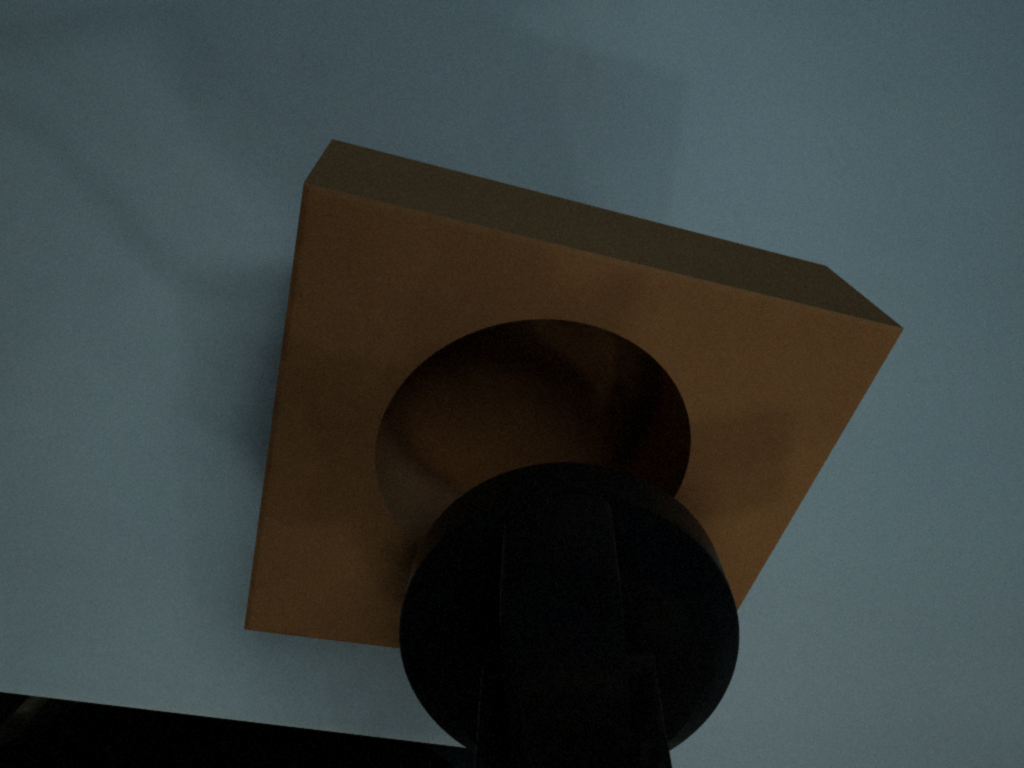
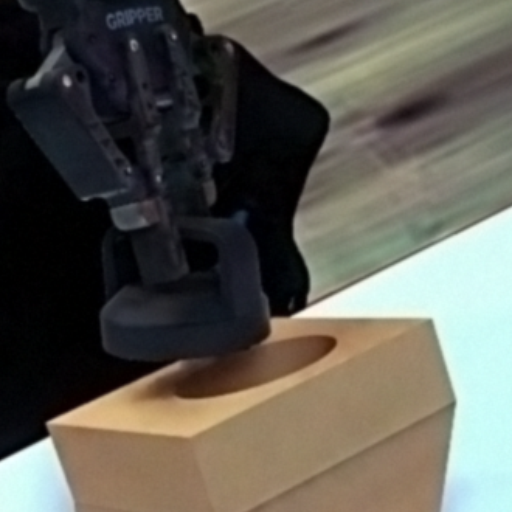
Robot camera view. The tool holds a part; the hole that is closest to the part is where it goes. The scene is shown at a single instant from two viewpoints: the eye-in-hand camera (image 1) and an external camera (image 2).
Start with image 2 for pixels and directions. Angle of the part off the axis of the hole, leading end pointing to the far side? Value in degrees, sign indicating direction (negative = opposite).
3
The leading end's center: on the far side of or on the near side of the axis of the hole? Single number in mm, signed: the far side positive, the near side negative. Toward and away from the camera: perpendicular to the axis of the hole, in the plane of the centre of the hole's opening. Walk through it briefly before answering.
Image 2: leading end at (187,338), hole at (255,366)
Image 1: leading end at (565,603), hole at (534,462)
Let g be the gap along the axis, d the offset away from image 2's camera, and s the offset to the right in image 2
s ≈ -24.8 mm
In image 2 it looks 21.2 mm out along the axis: 0.97 g + 0.22 d = 21.2
In image 1 it looks 1.5 mm across the axis (right is positive): -0.81 d - 0.58 s = 1.5
Solving: g = 18.2 mm, d = 15.9 mm
So: 15.9
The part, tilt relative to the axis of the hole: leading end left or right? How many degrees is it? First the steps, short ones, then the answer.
Leading end at (187,338)
50 mm back along its center line: (176,229)
If it were straight, that would be at (152,233)
The difference has a component of 24.4 px right
At about 2.27 px/mm, that's 24.4 / 2.27 = 10.7 mm
Its tail end leans asin(10.7 / 50) = 12° that way, so its leading end points left
So: Left, 12°
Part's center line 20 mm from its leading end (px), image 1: (567,661)
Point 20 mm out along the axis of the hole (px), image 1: (544,517)
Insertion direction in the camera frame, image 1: [-0.08, -0.50, 0.86]
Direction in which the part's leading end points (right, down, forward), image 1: [0.04, -0.33, 0.94]
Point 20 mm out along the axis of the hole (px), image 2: (241,324)
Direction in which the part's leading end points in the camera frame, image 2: [0.07, 0.95, 0.29]
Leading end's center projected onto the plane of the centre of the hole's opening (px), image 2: (200,376)
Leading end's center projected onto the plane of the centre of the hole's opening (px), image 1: (555,550)
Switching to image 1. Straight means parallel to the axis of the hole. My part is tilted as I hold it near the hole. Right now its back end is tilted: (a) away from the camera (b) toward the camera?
b
